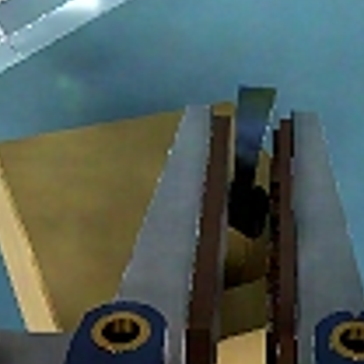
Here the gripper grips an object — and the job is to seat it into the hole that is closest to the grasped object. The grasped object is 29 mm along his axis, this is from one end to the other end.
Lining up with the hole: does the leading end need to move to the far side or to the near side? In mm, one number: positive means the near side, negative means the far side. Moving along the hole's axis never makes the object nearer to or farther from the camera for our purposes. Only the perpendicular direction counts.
-0.9
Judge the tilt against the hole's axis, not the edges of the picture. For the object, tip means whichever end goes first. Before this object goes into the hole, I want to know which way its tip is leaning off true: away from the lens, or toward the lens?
Toward the lens
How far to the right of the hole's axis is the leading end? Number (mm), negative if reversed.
1.5
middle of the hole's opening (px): (231, 258)
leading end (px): (245, 224)
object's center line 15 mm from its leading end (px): (257, 153)
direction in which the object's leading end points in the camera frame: [-0.15, 0.84, 0.52]
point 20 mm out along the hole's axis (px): (244, 172)
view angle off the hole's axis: 45°
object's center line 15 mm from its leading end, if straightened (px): (255, 156)
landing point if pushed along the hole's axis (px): (239, 263)
